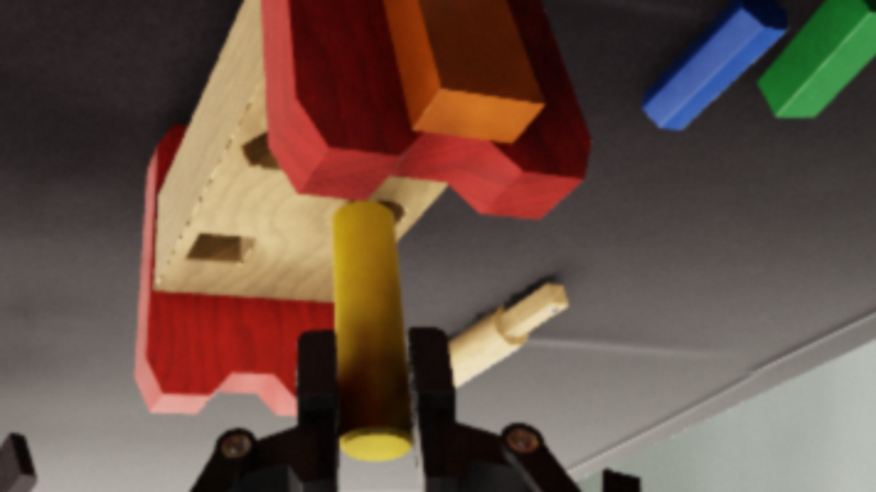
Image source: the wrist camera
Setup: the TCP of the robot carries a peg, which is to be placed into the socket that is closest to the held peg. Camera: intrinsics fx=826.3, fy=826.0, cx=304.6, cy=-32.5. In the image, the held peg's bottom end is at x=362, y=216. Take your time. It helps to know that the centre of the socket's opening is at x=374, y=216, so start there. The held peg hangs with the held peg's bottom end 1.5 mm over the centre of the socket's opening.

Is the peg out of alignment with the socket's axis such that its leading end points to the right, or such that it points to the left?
right
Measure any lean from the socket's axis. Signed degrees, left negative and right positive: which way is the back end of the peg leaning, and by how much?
-4°
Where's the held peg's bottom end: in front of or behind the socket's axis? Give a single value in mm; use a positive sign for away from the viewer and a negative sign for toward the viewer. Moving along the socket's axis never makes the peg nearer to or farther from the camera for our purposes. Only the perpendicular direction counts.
-4.2
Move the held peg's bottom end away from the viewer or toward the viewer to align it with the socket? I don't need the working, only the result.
away
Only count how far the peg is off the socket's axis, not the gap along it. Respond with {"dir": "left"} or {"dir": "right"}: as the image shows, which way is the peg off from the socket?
{"dir": "left"}
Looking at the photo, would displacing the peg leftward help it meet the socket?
No
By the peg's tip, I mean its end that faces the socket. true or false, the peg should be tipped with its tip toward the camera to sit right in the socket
true
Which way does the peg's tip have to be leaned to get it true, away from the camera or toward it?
Toward
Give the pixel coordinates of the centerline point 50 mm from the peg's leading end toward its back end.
x=375, y=427
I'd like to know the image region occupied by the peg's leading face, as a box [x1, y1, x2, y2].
[332, 197, 393, 233]
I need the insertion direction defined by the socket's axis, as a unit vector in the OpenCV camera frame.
[-0.07, -0.72, 0.69]
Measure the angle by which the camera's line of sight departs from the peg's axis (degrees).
57°
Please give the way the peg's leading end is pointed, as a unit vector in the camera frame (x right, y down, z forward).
[0.00, -0.64, 0.77]
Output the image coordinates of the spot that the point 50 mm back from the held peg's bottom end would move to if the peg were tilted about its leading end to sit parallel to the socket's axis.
x=392, y=435
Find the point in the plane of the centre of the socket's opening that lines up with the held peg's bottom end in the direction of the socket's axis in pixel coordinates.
x=362, y=210
